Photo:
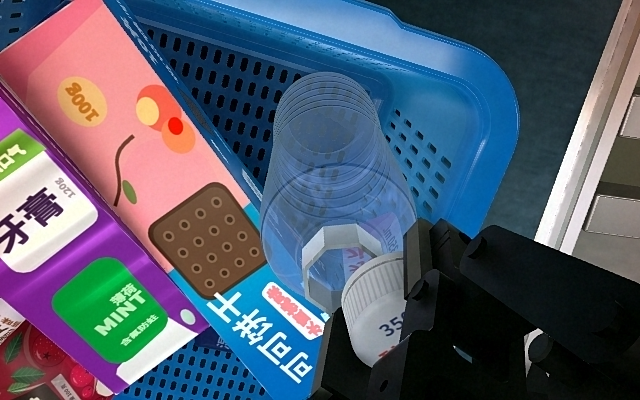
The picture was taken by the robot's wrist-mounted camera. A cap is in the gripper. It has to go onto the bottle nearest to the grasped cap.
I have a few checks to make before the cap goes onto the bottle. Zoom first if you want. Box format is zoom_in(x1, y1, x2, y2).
zoom_in(220, 80, 540, 400)
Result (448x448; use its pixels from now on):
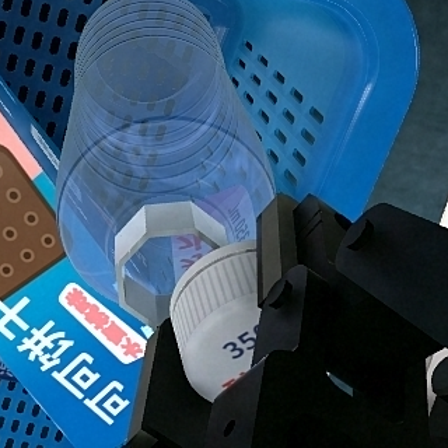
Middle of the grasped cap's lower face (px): (246, 299)
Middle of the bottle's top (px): (175, 280)
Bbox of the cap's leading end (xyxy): [169, 238, 321, 354]
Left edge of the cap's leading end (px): (170, 317)
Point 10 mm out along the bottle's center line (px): (178, 305)
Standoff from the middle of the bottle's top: 8.3 mm
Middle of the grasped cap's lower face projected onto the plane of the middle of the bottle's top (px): (240, 279)
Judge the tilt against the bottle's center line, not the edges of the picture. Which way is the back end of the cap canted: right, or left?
It's canted right.
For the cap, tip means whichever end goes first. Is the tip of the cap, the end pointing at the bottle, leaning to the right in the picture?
No
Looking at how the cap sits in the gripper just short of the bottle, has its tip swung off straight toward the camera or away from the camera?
Its tip has swung 11° toward the camera.
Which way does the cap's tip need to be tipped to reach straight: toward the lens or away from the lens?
Away from the lens, by 11°.
